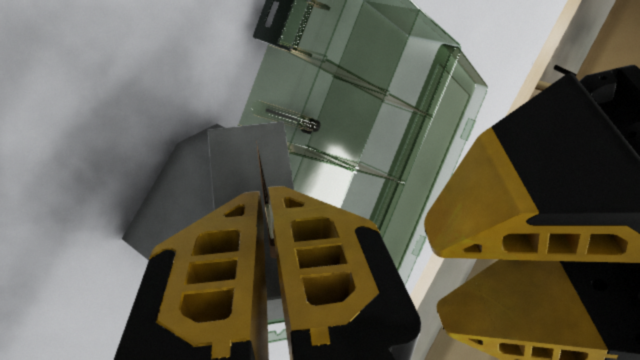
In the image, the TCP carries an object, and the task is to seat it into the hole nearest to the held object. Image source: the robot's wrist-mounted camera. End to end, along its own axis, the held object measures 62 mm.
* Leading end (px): (265, 185)
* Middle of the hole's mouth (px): (267, 194)
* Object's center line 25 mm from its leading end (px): (262, 167)
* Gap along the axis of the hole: 8.0 mm
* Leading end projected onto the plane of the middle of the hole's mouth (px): (266, 194)

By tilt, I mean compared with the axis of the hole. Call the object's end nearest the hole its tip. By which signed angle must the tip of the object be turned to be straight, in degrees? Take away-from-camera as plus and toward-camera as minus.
-14°

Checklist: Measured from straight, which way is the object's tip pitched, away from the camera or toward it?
The tip is pitched 14° away from the camera.

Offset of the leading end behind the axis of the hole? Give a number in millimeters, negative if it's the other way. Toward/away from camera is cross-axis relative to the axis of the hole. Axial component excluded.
-0.1
